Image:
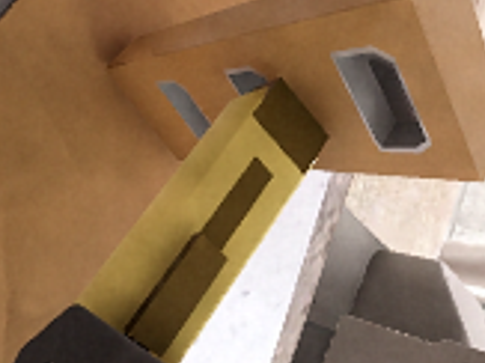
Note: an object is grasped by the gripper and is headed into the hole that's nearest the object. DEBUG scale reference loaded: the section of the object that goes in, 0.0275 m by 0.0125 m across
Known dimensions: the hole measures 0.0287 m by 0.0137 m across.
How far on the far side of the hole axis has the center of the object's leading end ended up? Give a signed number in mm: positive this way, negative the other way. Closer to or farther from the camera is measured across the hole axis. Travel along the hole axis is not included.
-8.5
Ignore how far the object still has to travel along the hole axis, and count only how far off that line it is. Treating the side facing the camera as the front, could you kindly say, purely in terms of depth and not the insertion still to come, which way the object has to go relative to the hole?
Toward the back
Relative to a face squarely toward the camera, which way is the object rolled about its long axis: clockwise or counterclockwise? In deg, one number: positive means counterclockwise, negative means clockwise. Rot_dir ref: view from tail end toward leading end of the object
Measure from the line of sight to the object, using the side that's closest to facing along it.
-24
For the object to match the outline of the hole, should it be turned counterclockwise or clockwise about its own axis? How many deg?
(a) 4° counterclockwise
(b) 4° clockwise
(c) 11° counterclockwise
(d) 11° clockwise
d
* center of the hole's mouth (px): x=267, y=110
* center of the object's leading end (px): x=291, y=112
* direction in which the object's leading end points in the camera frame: [0.54, -0.72, 0.43]
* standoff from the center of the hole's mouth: 1.2 mm
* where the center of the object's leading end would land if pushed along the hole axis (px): x=293, y=109
